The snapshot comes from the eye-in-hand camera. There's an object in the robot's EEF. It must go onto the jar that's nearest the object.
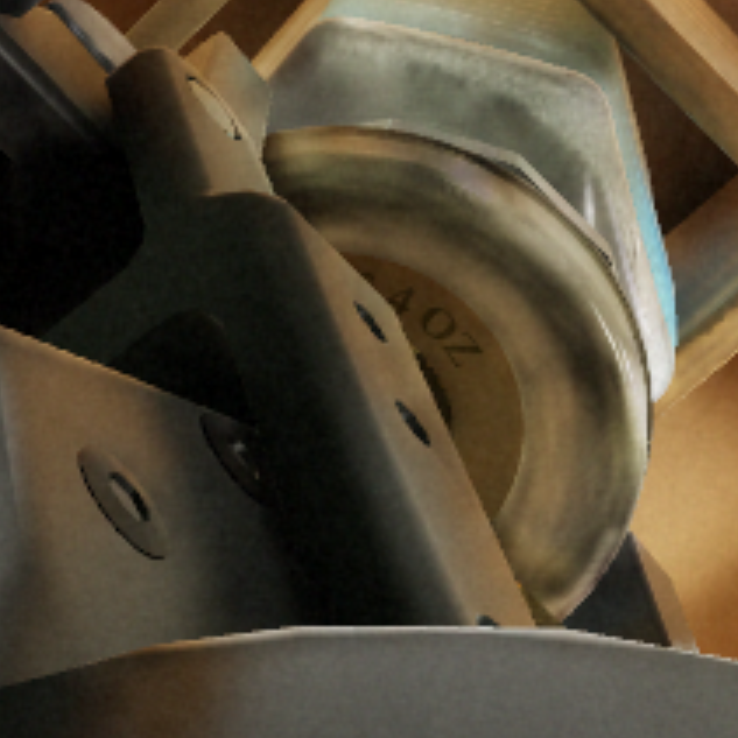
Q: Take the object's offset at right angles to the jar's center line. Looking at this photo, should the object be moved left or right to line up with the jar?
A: It should be moved right.
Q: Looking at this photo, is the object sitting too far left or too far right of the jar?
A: It's sitting too far left.
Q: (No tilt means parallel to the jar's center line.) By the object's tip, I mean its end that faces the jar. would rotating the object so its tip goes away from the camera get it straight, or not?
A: yes
